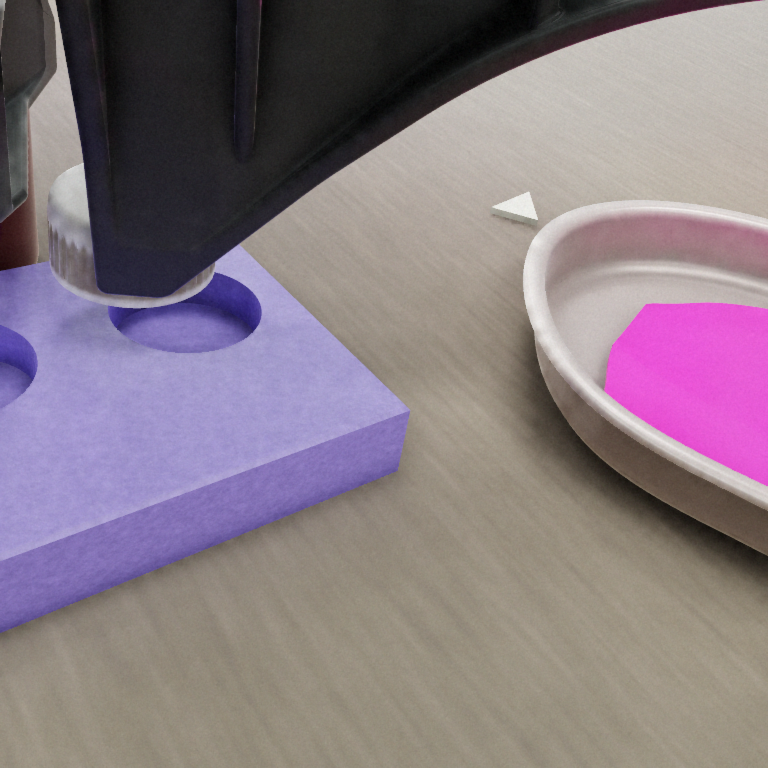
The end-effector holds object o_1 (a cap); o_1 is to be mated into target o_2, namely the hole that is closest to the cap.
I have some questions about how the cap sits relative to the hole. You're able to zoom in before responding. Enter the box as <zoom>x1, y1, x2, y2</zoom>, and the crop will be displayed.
<zoom>0, 100, 410, 510</zoom>
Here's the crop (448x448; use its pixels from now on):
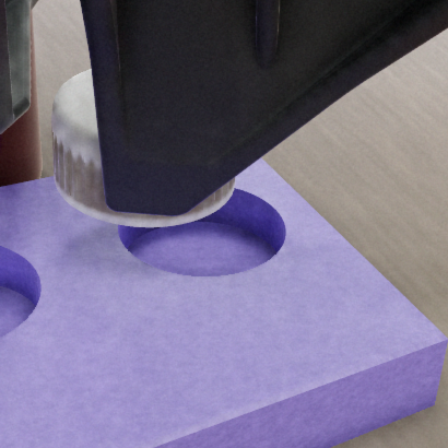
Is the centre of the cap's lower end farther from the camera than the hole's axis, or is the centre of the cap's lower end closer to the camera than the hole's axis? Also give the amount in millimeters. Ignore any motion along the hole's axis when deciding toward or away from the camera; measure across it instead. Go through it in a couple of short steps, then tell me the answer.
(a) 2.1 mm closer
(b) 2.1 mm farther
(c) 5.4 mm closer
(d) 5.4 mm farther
Lower end at x=146, y=178, hole at x=203, y=227
Gap along the axis ≈ 13.7 mm
Pushed straight in, it lands at x=148, y=243
Its miss has a component of 16.6 px closer to the camera
Scale that way ≈ 3.09 px/mm
Offset = 16.6 / 3.09 = 5.4 mm
So: c
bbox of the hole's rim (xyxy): [118, 183, 285, 276]
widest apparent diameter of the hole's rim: 168 px
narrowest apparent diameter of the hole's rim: 93 px
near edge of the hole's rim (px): x=205, y=276
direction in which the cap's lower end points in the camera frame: [-0.16, 0.77, 0.61]
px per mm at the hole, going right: 5.4
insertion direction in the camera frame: [-0.14, 0.78, 0.61]
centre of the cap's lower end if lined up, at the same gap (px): x=204, y=164
